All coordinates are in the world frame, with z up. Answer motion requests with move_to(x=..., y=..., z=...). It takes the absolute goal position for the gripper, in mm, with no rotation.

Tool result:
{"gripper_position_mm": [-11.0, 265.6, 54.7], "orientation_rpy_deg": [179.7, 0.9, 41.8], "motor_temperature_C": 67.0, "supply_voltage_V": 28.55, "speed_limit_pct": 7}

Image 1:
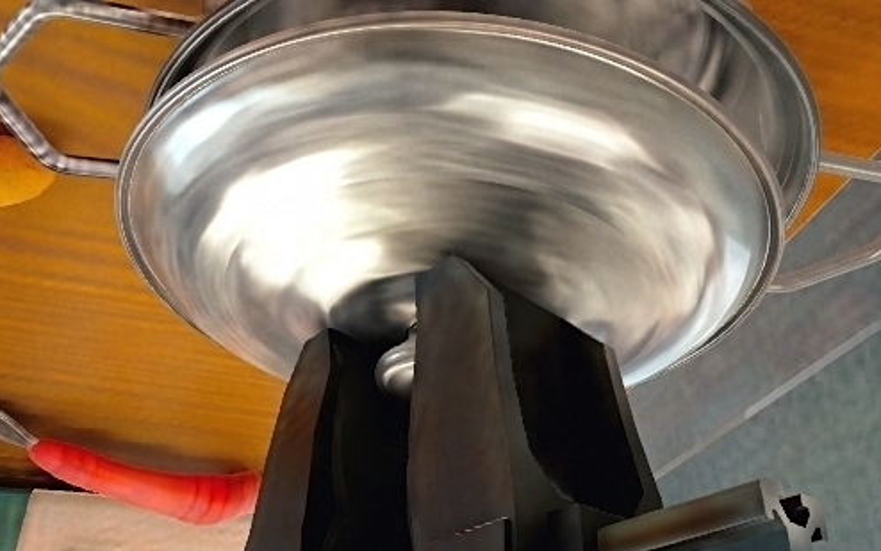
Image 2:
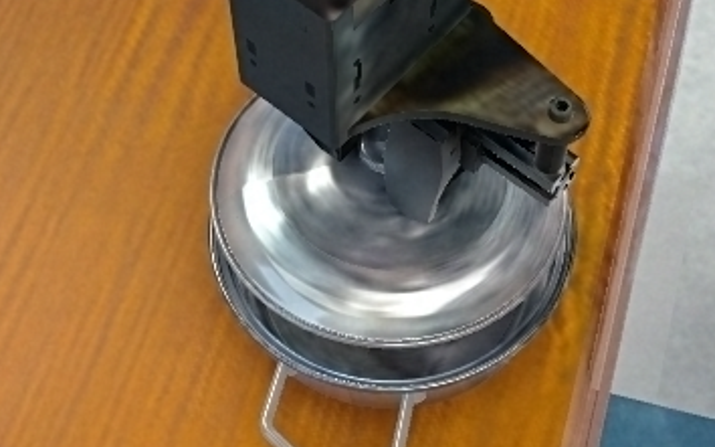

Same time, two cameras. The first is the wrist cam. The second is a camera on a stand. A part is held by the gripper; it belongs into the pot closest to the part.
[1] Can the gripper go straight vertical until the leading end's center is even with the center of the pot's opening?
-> move_to(x=-11.0, y=265.6, z=46.1)
